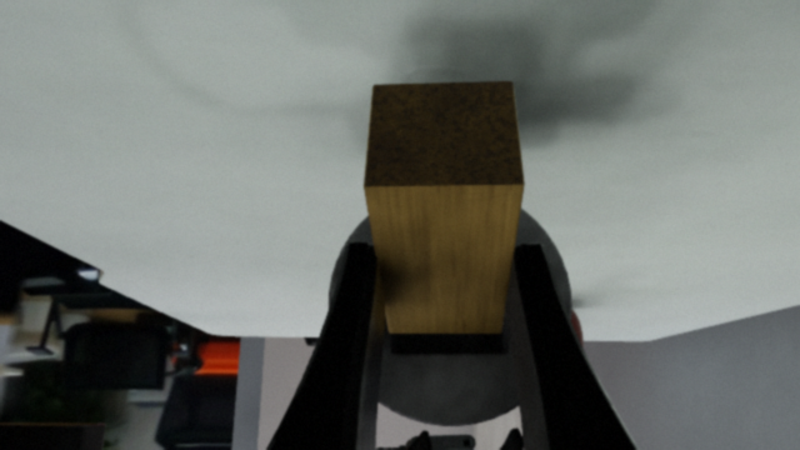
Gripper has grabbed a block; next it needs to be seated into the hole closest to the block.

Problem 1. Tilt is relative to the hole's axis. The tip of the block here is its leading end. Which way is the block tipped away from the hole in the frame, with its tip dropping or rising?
dropping

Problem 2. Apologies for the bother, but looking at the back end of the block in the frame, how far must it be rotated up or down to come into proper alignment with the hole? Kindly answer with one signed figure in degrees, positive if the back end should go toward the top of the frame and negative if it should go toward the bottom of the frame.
-20°

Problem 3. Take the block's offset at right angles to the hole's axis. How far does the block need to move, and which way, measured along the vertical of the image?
1.9 mm toward the bottom

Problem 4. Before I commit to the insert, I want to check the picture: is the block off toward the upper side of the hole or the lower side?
It's off toward the upper side in the picture.

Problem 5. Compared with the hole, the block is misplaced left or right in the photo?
Left
